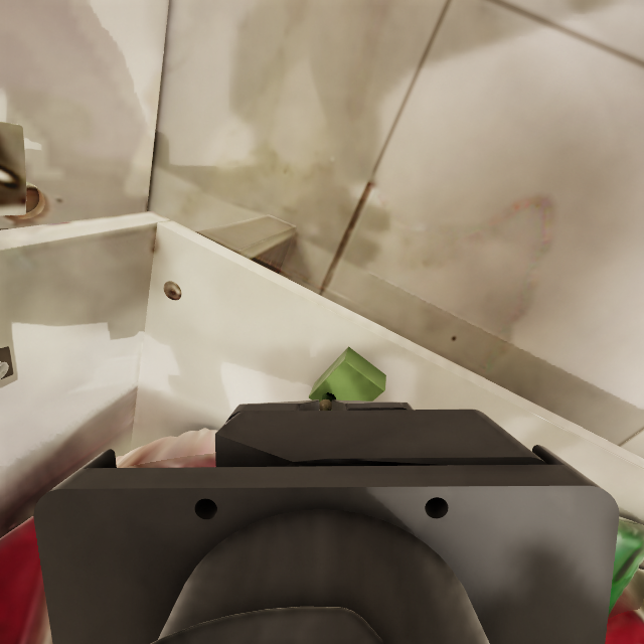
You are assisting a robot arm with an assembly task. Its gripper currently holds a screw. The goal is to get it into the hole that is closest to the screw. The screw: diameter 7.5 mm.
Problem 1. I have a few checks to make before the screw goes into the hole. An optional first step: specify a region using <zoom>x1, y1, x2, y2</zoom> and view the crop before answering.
<zoom>270, 350, 380, 460</zoom>
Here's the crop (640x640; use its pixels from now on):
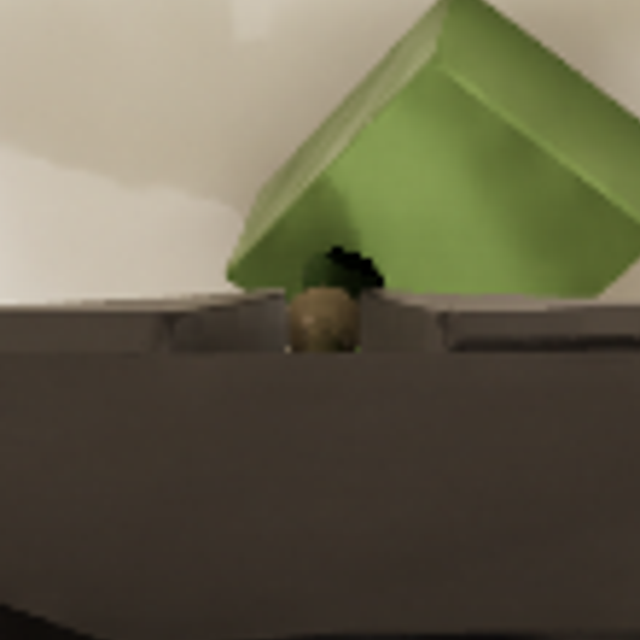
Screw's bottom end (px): (323, 323)
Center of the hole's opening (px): (343, 285)
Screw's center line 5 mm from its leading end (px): (324, 349)
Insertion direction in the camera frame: [0.23, -0.40, 0.89]
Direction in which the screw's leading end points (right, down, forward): [0.01, -0.17, 0.99]
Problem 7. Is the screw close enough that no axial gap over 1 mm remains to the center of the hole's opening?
No
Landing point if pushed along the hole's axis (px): (337, 282)
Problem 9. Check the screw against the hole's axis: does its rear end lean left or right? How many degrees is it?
Right, 8°
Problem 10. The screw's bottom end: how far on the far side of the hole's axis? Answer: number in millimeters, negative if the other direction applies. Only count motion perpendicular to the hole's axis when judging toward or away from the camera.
0.0
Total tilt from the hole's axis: 20°
